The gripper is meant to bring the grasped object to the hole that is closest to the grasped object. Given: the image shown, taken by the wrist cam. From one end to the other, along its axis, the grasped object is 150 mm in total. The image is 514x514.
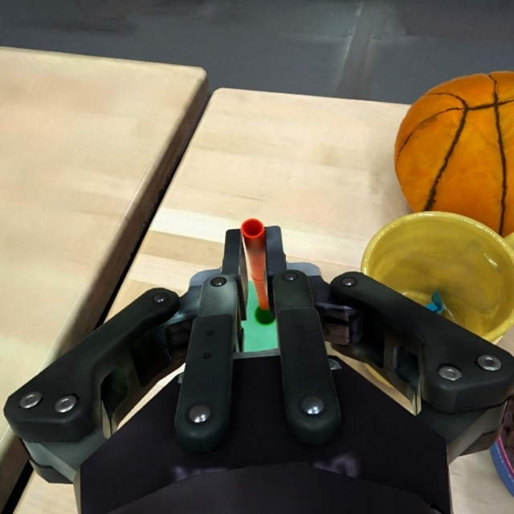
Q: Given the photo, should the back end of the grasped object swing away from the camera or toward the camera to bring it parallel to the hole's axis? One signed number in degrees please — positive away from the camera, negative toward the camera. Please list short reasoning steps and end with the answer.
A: If it were straight, the grasped object would be seen about 27° from end-on
It's seen about 11° from end-on
Its back end leans 27 - 11 = 16° toward the camera, so its leading end points away from the camera
Answer: 16
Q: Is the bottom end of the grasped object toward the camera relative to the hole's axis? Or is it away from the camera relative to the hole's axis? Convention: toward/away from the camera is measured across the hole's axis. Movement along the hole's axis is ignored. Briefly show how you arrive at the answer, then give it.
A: Leading end at (265, 302), hole at (266, 314)
Gap along the axis ≈ 2.4 mm
Pushed straight in, it lands at (265, 304)
Its miss has a component of 9.5 px away from the camera
Scale that way ≈ 1.29 px/mm
Offset = 9.5 / 1.29 = 7.4 mm
Answer: away
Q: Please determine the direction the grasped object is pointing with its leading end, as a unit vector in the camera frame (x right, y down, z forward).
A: [0.05, 0.29, 0.96]
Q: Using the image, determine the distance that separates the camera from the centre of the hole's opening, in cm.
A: 32.2 cm
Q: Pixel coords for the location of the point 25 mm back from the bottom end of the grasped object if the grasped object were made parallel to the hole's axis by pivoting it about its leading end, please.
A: (261, 286)
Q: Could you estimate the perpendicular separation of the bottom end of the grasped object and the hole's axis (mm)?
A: 7.4
